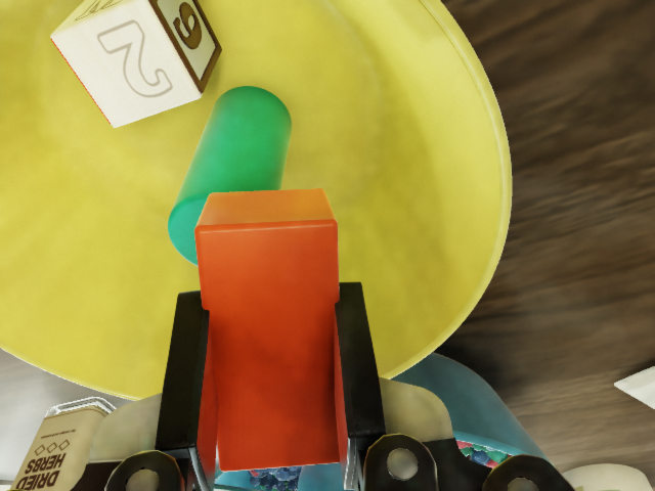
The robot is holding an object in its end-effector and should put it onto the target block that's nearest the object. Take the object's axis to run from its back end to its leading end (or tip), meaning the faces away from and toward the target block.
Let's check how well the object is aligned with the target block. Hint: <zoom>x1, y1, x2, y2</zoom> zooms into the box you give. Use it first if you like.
<zoom>60, 110, 440, 490</zoom>
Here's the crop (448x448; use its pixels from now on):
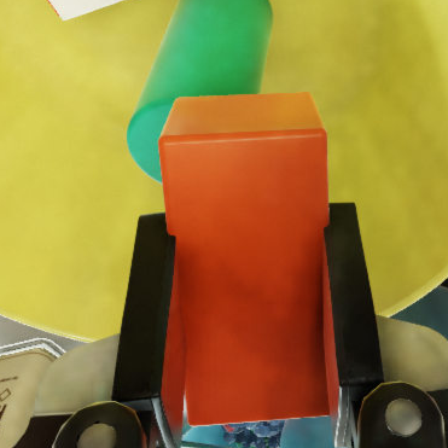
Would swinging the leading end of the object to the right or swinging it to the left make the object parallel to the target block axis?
right
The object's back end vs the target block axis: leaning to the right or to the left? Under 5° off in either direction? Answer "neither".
neither
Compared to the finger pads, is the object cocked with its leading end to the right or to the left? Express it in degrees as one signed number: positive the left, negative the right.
-0.2
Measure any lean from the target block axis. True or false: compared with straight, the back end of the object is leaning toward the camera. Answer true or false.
true
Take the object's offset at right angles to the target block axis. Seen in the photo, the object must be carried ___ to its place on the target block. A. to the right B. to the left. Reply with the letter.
B
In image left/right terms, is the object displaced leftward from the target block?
No
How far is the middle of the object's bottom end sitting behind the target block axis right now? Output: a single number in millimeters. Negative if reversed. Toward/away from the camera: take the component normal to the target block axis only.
5.3
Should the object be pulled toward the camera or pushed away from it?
pulled
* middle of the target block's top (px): (186, 149)
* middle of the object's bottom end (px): (251, 223)
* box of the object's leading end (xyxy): [174, 90, 318, 342]
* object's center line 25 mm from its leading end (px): (251, 277)
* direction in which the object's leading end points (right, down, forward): [-0.09, -0.32, 0.94]
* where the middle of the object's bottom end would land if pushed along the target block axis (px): (258, 183)
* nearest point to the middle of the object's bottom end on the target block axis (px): (174, 189)
